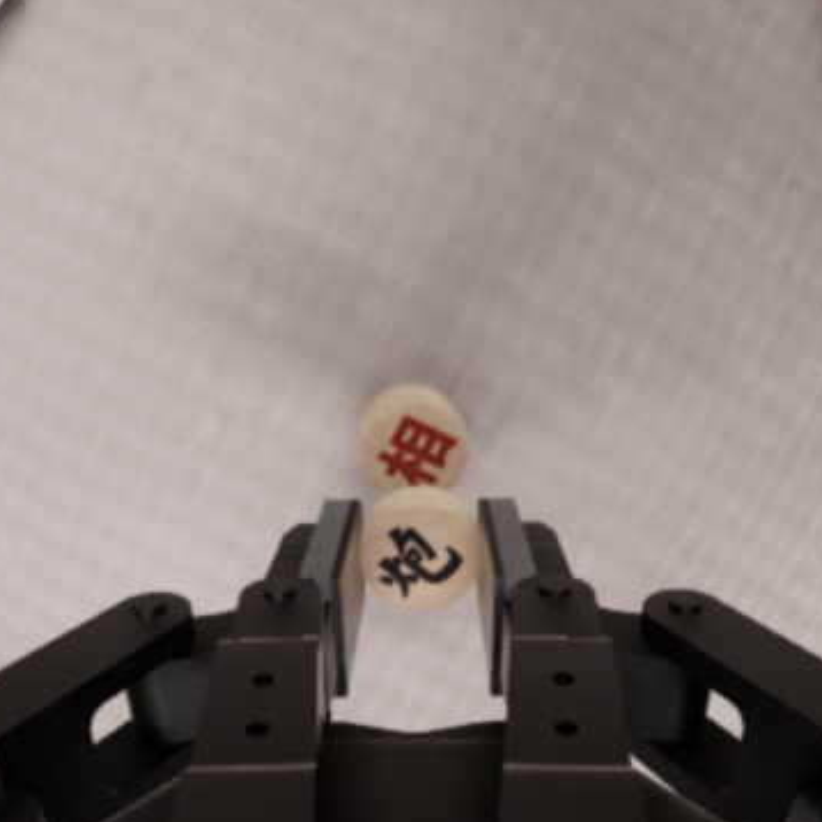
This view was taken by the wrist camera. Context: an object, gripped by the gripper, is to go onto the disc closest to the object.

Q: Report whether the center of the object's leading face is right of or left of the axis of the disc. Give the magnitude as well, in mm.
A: Left, 3.4 mm
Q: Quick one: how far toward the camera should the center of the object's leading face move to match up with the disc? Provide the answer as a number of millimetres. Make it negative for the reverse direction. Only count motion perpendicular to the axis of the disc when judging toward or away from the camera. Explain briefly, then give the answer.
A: Leading end at (421, 537), disc at (415, 454)
Gap along the axis ≈ 14.5 mm
Pushed straight on, it lands at (414, 512)
Its miss has a component of 55.5 px away from the camera
Scale that way ≈ 4.36 px/mm
Offset = 55.5 / 4.36 = 12.7 mm
=> 12.7
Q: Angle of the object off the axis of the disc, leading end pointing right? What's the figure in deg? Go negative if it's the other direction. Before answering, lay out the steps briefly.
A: Leading end at (421, 537)
10 mm back along its center line: (420, 558)
If it were straight, that would be at (426, 557)
The difference has a component of 5.2 px left
At about 5.23 px/mm, that's 5.2 / 5.23 = 1.0 mm
Its tail end leans asin(1.0 / 10) = 6° that way, so its leading end points right
=> 6
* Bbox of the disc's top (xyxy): [361, 402, 468, 505]
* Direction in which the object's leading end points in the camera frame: [0.02, -0.30, 0.95]
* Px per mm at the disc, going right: 4.7
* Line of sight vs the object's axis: 23°
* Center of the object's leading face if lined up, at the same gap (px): (421, 476)
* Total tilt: 6°
